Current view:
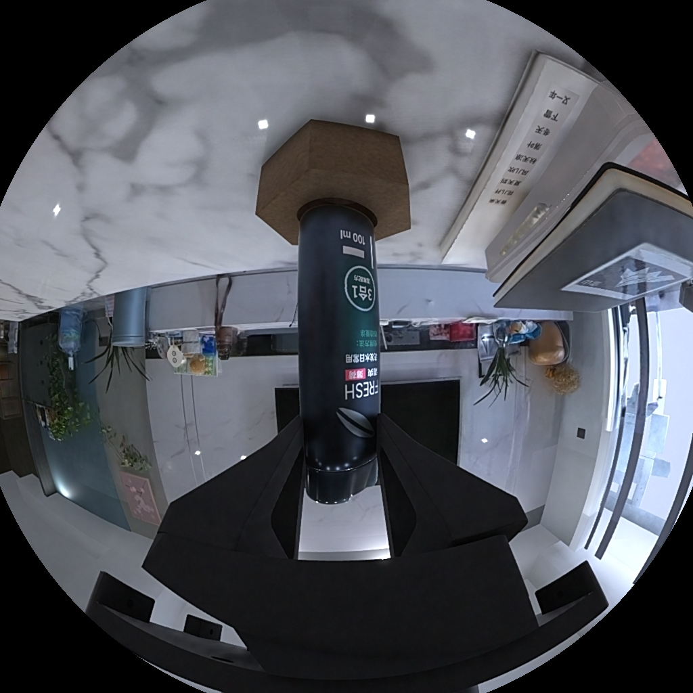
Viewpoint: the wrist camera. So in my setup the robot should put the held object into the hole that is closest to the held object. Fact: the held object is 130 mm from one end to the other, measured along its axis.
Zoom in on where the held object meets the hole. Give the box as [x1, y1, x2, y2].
[160, 130, 540, 510]
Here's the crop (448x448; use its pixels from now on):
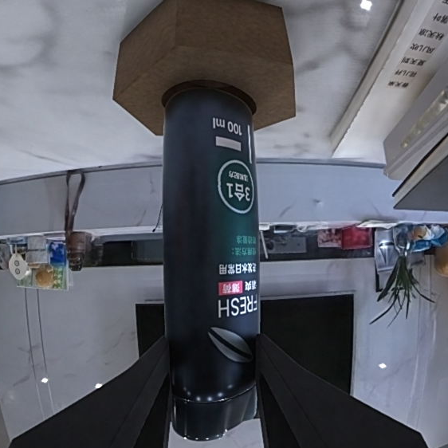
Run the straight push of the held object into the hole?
No. Move the held object 4 mm to the far side. Then slide it straight in.
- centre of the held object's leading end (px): (209, 104)
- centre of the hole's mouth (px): (210, 105)
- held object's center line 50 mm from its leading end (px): (211, 224)
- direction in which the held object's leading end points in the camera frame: [-0.02, -1.00, 0.01]
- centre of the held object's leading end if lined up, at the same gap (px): (210, 109)
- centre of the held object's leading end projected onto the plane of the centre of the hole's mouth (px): (209, 101)
